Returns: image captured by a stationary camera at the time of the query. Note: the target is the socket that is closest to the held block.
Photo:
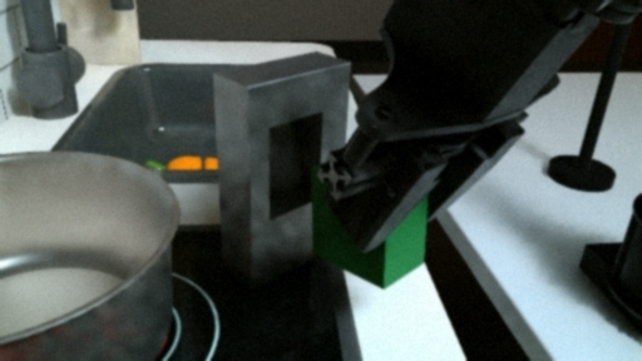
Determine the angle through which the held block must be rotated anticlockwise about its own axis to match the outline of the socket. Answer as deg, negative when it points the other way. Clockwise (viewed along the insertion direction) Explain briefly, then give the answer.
Across its leading end, its midline runs from (333, 158) to (333, 242)
Matched to the socket, that would run from (332, 158) to (334, 242)
So it's rolled about 1° clockwise
Final answer: 1
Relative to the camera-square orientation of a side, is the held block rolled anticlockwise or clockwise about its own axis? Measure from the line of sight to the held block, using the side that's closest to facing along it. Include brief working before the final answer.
Across its leading end, its midline runs from (333, 158) to (333, 242)
Square to the camera, that would run from (351, 159) to (315, 245)
So it's rolled about 33° anticlockwise
Final answer: Anticlockwise
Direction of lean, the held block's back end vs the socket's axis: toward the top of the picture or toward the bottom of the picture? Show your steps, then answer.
Leading end at (333, 202)
30 mm back along its center line: (390, 225)
If it were straight, that would be at (389, 232)
The difference has a component of 6.4 px toward the top of the picture
At about 2.63 px/mm, that's 6.4 / 2.63 = 2.4 mm
Its back end leans asin(2.4 / 30) = 5° that way, so its leading end points toward the bottom of the picture
Final answer: Up
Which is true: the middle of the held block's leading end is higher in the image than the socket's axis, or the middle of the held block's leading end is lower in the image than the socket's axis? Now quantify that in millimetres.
Lower, 6.1 mm
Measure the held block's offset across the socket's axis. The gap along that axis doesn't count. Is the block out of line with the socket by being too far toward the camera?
No
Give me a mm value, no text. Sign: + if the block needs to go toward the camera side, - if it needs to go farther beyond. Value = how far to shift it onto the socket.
9.0
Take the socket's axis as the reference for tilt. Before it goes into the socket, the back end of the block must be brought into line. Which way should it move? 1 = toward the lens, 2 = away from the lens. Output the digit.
2
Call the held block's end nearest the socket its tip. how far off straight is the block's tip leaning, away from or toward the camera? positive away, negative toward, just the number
+2°
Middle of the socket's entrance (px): (296, 166)
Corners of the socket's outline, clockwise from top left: (269, 127), (322, 111), (319, 198), (269, 220)
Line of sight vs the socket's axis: 48°
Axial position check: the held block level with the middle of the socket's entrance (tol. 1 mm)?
No
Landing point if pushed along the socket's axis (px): (301, 185)
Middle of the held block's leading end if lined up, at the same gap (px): (328, 182)
